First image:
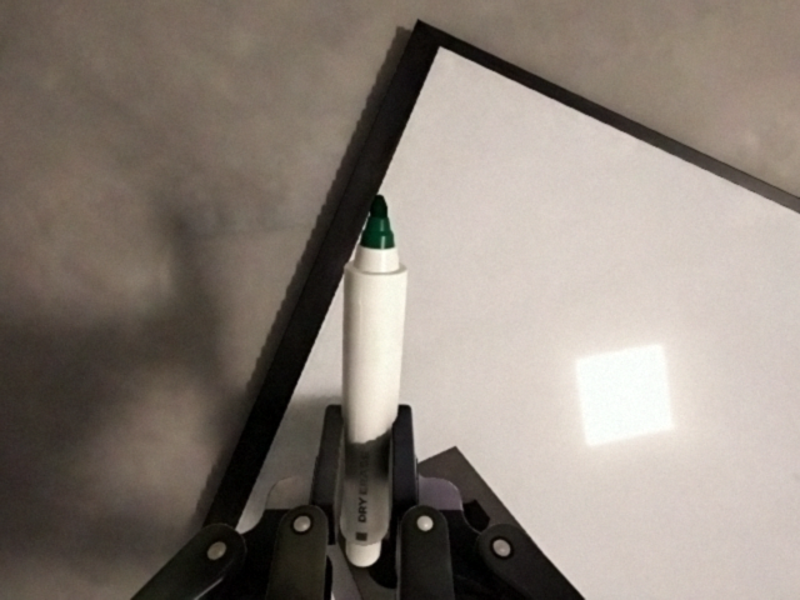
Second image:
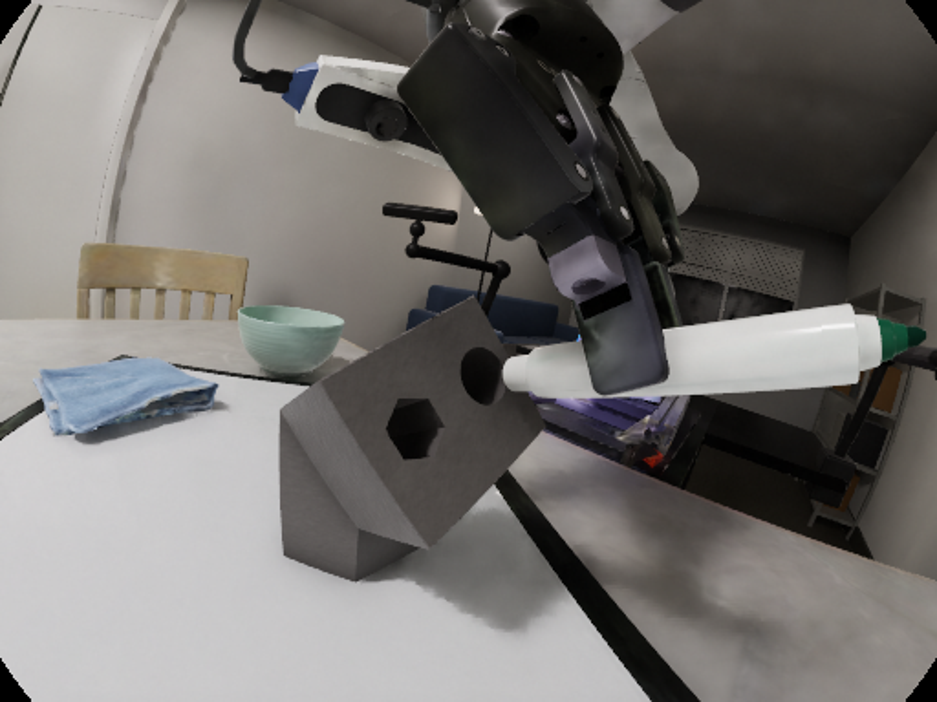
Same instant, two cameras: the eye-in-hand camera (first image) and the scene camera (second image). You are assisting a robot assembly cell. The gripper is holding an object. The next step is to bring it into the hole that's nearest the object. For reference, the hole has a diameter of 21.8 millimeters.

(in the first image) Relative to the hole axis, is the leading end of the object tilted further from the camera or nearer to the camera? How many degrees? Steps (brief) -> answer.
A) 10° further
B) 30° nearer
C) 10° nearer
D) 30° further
If it were straight, the object would be seen about 28° from end-on
It's seen about 38° from end-on
Its tail end leans 38 - 28 = 10° further from the camera, so its leading end points nearer to the camera
Final answer: C

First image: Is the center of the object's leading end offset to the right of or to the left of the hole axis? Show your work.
Leading end at (363, 551), hole at (393, 558)
Gap along the axis ≈ 3.7 mm
Pushed straight in, it lands at (363, 557)
Its miss has a component of 30.1 px to the left
Scale that way ≈ 2.56 px/mm
Offset = 30.1 / 2.56 = 11.8 mm
Final answer: left
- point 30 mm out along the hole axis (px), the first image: (397, 512)
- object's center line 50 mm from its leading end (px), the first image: (367, 446)
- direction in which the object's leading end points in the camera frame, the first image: [-0.06, 0.94, 0.35]
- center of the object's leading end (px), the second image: (513, 374)
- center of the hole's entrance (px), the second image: (484, 375)
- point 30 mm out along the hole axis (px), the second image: (546, 354)
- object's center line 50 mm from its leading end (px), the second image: (633, 365)
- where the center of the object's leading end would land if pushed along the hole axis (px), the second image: (507, 376)
